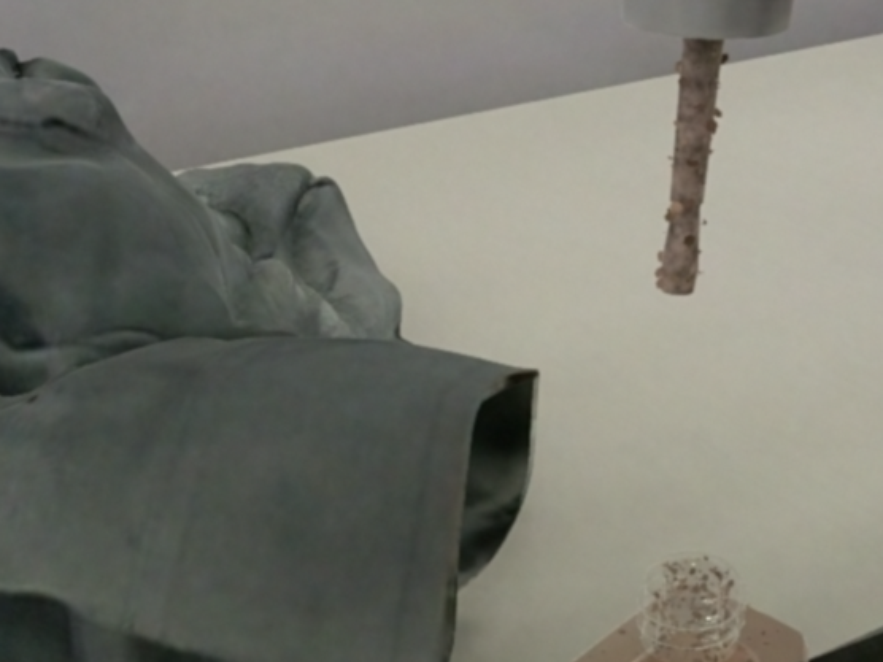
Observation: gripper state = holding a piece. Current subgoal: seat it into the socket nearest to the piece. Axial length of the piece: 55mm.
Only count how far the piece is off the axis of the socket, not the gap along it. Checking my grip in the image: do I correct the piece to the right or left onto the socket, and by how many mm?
Right, 3.7 mm

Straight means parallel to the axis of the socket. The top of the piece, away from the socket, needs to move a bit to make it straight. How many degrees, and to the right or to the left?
3° to the left

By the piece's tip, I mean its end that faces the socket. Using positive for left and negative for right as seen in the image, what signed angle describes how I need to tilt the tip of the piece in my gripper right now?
-3°

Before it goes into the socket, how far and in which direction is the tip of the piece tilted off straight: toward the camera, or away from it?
3° toward the camera

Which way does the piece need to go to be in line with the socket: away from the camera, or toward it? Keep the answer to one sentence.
It needs to go away from the camera.

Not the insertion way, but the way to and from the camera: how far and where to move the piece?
4.0 mm farther from the camera

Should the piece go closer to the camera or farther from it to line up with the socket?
Farther
